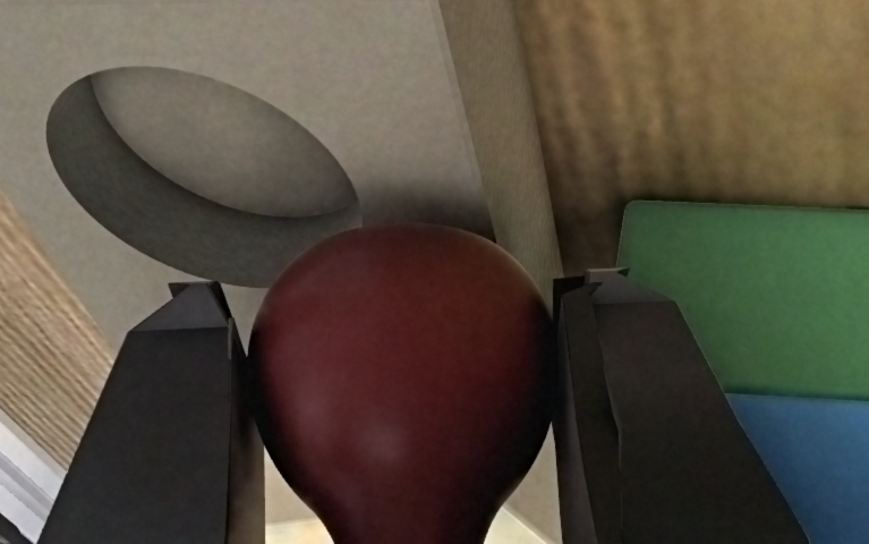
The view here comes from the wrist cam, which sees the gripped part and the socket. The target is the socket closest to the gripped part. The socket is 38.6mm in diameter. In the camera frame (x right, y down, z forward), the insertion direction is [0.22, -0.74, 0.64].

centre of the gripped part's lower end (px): [401, 295]
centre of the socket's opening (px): [203, 188]
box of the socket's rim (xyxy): [46, 66, 361, 287]
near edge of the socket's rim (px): [229, 84]
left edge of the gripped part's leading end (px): [270, 278]
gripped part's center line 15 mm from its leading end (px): [406, 418]
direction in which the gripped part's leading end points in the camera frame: [-0.05, -0.78, 0.62]
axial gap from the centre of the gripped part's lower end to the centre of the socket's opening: 8.3 mm
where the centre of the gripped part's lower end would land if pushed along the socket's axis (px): [418, 238]
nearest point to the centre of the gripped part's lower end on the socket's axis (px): [177, 243]
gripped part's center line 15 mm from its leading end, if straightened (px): [366, 413]
